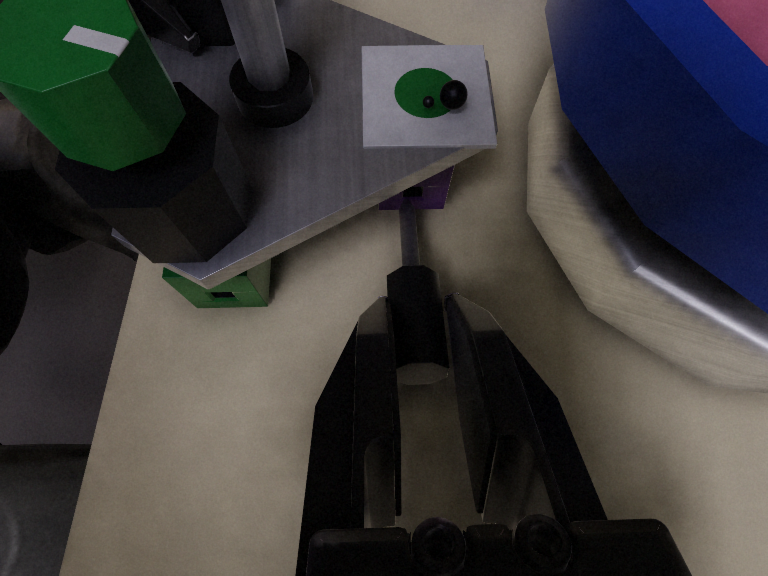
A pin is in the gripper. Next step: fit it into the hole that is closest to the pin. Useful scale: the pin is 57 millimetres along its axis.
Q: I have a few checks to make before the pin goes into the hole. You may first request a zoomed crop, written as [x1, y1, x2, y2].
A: [330, 150, 480, 300]
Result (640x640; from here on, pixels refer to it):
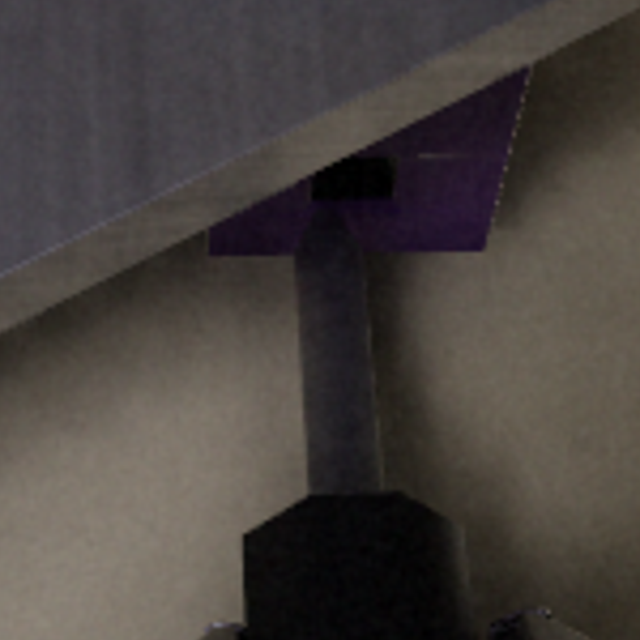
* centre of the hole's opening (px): [355, 183]
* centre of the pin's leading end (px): [324, 215]
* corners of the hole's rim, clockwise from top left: [314, 160], [399, 158], [394, 205], [312, 207]
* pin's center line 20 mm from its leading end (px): [341, 437]
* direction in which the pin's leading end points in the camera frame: [-0.03, -0.84, 0.54]
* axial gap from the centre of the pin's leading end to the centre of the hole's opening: 3.9 mm
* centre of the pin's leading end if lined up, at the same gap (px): [357, 229]
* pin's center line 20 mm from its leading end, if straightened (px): [336, 466]
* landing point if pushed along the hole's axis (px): [322, 169]
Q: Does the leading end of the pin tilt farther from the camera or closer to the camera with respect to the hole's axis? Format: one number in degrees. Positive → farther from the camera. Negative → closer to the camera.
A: 11.3
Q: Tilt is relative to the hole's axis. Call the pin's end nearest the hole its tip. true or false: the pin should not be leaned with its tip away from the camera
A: true
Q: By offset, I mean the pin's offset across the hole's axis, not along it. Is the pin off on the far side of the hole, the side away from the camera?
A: No
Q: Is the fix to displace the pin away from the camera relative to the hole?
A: Yes
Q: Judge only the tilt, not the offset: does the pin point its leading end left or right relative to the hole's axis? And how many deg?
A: 1.5 degrees left
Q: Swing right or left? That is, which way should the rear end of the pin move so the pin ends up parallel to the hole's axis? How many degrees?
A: 1.5 degrees left
